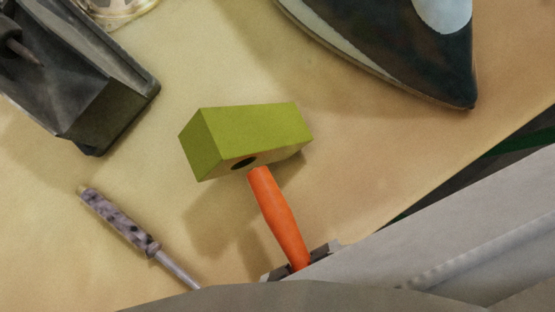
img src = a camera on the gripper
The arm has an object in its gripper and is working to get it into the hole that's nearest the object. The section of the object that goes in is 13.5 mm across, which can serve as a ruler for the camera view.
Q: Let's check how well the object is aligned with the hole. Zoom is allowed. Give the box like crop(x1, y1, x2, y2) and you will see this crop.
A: crop(190, 120, 340, 270)
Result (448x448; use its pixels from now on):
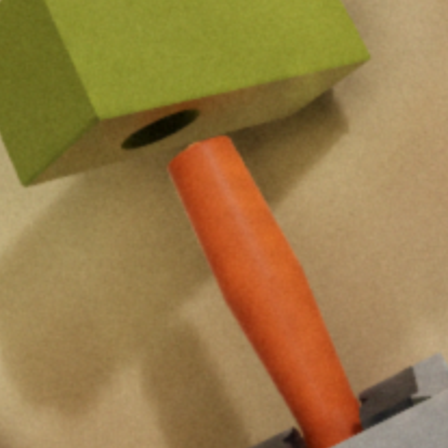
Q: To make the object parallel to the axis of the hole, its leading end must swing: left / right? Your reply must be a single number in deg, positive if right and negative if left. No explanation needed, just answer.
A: 1
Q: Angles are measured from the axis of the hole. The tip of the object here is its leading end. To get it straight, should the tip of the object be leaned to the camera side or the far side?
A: Lean it 3° to the camera side.
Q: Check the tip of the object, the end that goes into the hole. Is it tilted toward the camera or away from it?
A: Away from it
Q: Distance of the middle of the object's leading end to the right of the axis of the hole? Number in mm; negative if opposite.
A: 3.9
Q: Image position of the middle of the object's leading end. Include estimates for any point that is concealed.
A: (193, 143)
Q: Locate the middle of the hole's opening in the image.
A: (161, 129)
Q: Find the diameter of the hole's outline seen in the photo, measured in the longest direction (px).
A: 88
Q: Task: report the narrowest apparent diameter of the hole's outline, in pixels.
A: 19
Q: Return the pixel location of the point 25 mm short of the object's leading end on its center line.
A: (258, 274)
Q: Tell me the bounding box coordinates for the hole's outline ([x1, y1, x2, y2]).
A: [120, 108, 201, 149]
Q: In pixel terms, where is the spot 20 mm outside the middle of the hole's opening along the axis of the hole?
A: (210, 234)
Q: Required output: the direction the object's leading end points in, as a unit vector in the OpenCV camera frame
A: [-0.45, -0.86, 0.25]
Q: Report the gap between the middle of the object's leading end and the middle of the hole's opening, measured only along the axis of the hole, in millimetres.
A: 4.6
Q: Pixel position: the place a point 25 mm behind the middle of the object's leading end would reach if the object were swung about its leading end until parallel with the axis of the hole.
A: (256, 275)
